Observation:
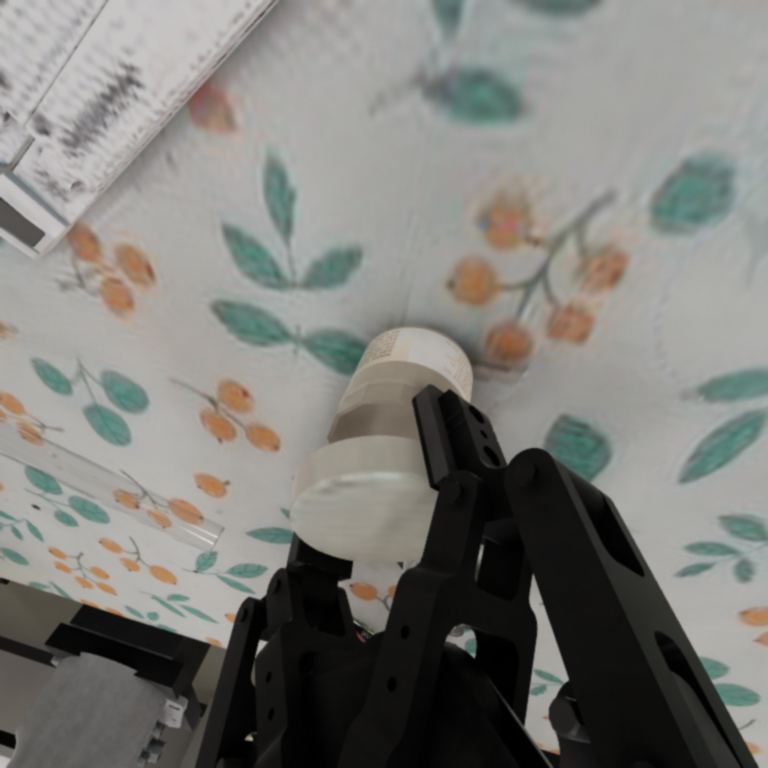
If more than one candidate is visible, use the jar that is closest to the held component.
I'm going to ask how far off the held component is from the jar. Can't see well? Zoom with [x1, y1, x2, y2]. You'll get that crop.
[230, 350, 500, 620]
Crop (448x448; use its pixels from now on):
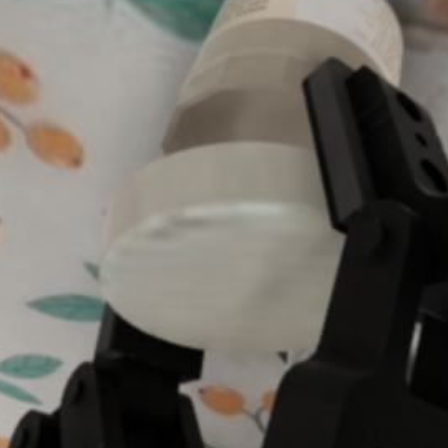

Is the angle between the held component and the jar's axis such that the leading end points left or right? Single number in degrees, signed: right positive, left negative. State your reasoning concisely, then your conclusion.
Leading end at [249, 229]
10 mm back along its center line: [248, 277]
If it were straight, that would be at [236, 272]
The difference has a component of 13.2 px right
At about 5.45 px/mm, that's 13.2 / 5.45 = 2.4 mm
Its tail end leans asin(2.4 / 10) = 14° that way, so its leading end points left
Final answer: -14

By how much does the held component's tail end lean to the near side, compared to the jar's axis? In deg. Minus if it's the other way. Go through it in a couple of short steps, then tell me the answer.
If it were straight, the held component would be seen about 53° from end-on
It's seen about 58° from end-on
Its tail end leans 58 - 53 = 5° to the far side, so its leading end points to the near side
Final answer: -5

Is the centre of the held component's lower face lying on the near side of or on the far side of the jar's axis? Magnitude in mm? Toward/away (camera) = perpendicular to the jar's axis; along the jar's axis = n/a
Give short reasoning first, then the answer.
Leading end at [249, 229], jar at [270, 169]
Gap along the axis ≈ 18.2 mm
Pushed straight on, it lands at [269, 163]
Its miss has a component of 6.1 px to the near side
Scale that way ≈ 3.19 px/mm
Offset = 6.1 / 3.19 = 1.9 mm
Final answer: near side, 1.9 mm
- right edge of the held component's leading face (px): [386, 242]
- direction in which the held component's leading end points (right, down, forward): [0.00, -0.70, 0.71]
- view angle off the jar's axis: 48°
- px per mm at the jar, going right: 4.7
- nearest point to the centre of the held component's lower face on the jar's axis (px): [250, 236]
